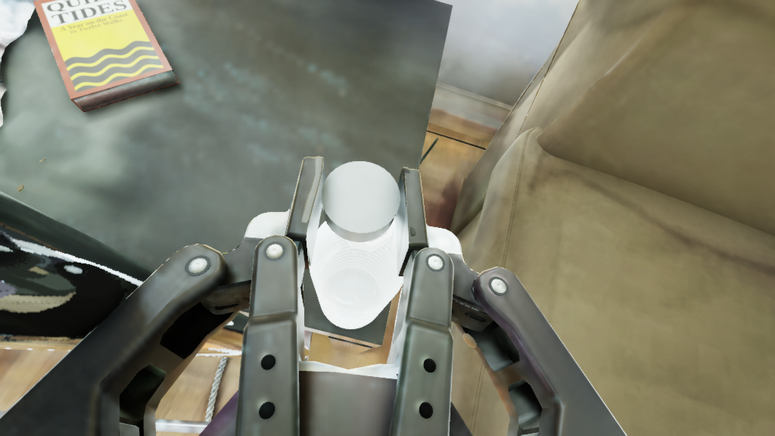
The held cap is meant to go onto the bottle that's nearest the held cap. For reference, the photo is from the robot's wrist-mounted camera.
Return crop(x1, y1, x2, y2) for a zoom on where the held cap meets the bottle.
crop(280, 140, 410, 270)
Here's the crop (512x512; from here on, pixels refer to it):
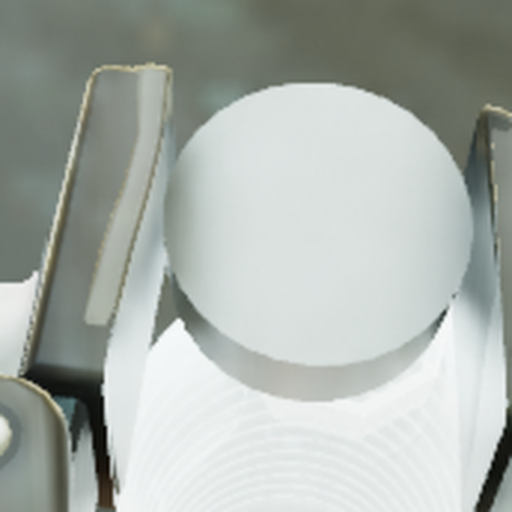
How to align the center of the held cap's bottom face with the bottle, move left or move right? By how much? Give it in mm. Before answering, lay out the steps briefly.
Leading end at (313,266), bottle at (347,310)
Gap along the axis ≈ 9.4 mm
Pushed straight on, it lands at (307,303)
Its miss has a component of 39.9 px left
Scale that way ≈ 9.01 px/mm
Offset = 39.9 / 9.01 = 4.4 mm
So: 4.4 mm right
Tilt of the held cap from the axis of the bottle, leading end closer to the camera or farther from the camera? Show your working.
Leading end at (313,266)
10 mm back along its center line: (319,226)
If it were straight, that would be at (319,220)
The difference has a component of 5.4 px closer to the camera
At about 9.1 px/mm, that's 5.4 / 9.1 = 0.6 mm
Its top leans asin(0.6 / 10) = 3° that way, so its leading end points farther from the camera
So: farther
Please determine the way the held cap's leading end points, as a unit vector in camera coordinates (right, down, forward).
[-0.14, 0.35, 0.93]
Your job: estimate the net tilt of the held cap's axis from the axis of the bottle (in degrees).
3
